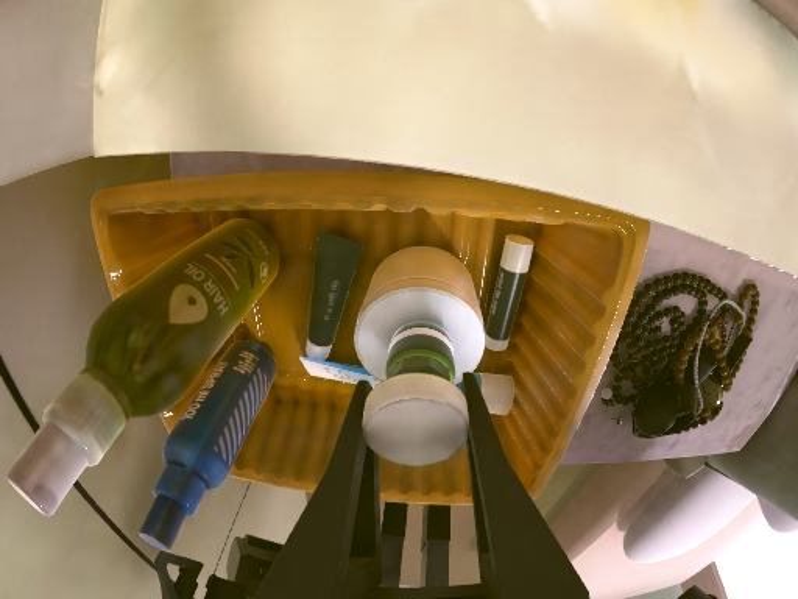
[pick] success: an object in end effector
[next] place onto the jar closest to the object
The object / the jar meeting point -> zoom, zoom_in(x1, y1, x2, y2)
zoom_in(270, 250, 550, 530)
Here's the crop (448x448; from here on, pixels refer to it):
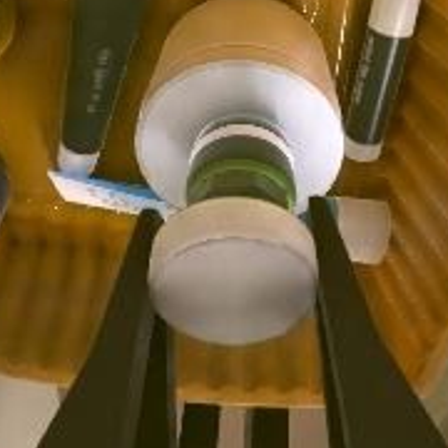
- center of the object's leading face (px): [233, 259]
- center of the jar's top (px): [239, 225]
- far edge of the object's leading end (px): [230, 313]
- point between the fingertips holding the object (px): [234, 212]
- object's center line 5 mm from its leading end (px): [233, 277]
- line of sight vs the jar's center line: 42°
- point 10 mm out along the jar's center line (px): [237, 253]
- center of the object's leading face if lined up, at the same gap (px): [233, 313]
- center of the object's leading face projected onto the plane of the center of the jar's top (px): [239, 172]
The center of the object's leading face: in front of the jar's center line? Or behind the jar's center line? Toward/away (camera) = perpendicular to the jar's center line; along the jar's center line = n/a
in front
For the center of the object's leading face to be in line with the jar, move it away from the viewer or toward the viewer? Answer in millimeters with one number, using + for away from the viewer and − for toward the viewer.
16.5
